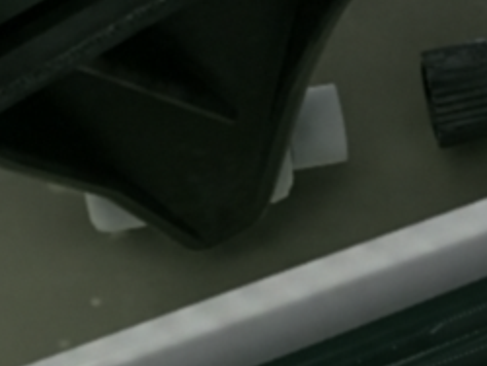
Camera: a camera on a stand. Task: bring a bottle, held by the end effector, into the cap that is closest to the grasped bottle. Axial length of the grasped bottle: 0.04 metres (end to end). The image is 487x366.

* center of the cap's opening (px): (429, 100)
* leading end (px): (339, 122)
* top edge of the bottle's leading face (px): (333, 84)
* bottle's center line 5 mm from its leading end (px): (307, 127)
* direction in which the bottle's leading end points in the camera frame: [0.98, -0.17, 0.07]
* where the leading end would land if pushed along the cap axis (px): (434, 103)
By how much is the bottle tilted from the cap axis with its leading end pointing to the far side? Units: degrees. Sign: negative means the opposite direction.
1
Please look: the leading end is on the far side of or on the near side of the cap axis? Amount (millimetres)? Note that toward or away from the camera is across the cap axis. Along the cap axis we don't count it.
Can't tell exactly from this view: probably between 13.0 mm to the near side and 3.0 mm to the far side. A closer look or another angle would help.
